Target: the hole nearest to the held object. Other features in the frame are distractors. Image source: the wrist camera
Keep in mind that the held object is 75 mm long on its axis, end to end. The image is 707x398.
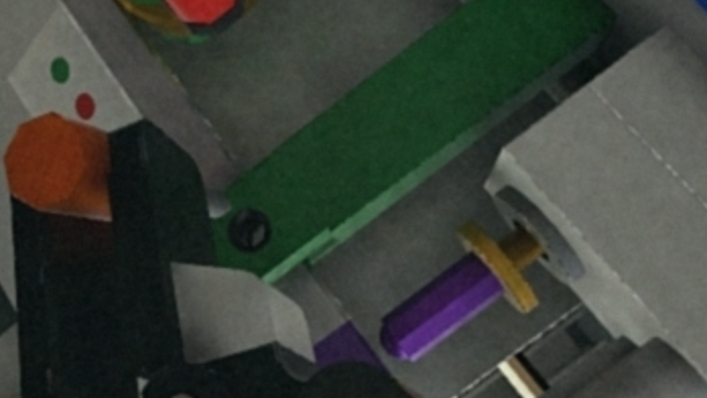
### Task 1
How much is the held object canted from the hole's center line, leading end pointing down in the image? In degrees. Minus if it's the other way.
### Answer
-2
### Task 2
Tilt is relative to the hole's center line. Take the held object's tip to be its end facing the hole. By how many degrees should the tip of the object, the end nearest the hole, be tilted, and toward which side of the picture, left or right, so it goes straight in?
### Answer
9° to the left
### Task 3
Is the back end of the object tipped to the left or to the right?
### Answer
left
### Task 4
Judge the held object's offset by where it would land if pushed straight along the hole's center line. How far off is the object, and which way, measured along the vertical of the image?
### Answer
4 mm toward the top
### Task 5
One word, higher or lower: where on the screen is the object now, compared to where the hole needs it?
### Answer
higher
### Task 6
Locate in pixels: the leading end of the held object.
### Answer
(225, 206)
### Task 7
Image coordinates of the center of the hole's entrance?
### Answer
(249, 230)
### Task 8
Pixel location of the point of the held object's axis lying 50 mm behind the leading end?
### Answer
(122, 180)
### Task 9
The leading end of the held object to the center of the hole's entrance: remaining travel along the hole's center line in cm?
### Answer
Hard to tell when looking along the axis: roughly 1 to 3.2 cm. A look from the side would help.
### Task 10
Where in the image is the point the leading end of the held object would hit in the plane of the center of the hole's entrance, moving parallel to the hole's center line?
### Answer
(239, 215)
